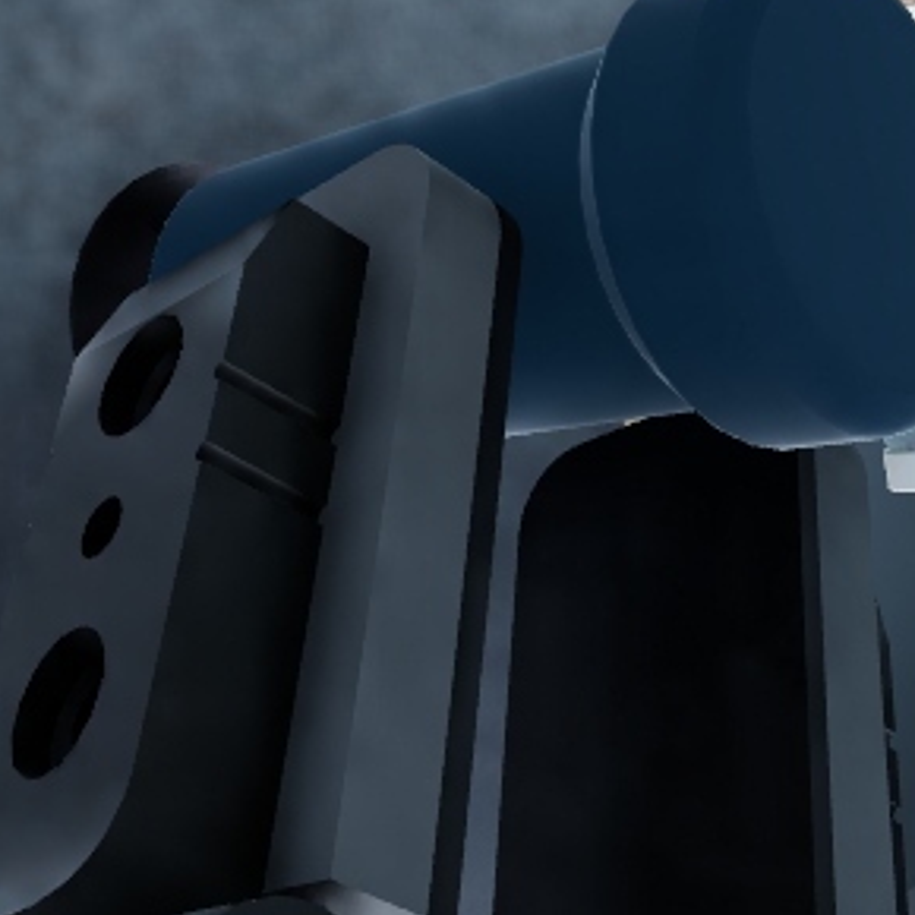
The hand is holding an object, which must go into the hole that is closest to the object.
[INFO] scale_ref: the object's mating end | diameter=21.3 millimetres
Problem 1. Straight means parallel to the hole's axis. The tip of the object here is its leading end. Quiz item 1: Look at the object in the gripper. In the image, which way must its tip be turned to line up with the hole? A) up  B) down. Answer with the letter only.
A

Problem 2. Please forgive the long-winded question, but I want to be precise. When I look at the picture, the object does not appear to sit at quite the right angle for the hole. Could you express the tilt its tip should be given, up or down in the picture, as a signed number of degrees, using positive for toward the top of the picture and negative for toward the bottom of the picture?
+4°

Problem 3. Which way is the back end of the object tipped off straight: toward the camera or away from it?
The back end is tipped away from the camera.

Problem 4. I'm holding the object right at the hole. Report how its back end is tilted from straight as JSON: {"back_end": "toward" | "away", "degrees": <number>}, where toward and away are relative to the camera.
{"back_end": "away", "degrees": 6}
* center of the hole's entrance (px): (208, 316)
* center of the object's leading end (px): (267, 313)
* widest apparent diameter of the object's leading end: 304 px
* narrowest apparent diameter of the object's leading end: 226 px
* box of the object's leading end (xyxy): [145, 166, 375, 466]
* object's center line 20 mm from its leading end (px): (474, 266)
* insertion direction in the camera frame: [-0.63, 0.16, 0.76]
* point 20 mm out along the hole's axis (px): (378, 293)
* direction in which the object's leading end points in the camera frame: [-0.69, 0.23, 0.68]
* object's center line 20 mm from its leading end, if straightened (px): (454, 289)
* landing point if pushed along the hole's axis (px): (212, 320)
